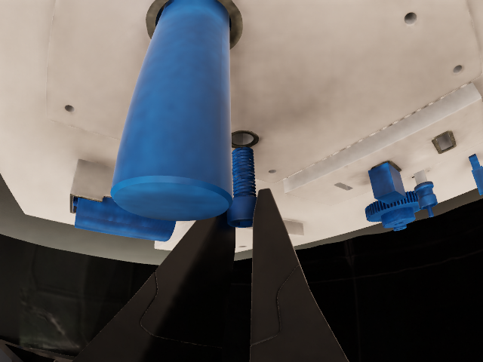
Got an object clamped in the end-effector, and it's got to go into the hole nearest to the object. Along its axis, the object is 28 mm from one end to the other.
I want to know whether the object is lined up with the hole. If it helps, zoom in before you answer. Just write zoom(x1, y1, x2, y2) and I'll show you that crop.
zoom(200, 130, 330, 260)
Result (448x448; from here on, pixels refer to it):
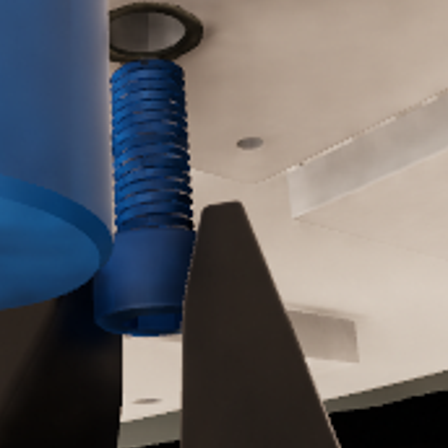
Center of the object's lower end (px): (147, 75)
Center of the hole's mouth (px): (144, 35)
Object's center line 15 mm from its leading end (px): (152, 200)
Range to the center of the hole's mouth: 9.3 cm
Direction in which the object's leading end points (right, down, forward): [-0.04, -0.92, 0.39]
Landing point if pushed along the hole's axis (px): (146, 58)
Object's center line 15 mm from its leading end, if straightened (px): (153, 200)
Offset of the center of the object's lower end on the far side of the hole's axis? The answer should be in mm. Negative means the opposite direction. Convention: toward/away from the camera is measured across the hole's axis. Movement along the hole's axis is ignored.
4.6
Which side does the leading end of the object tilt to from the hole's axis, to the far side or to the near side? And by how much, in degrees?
1° to the near side
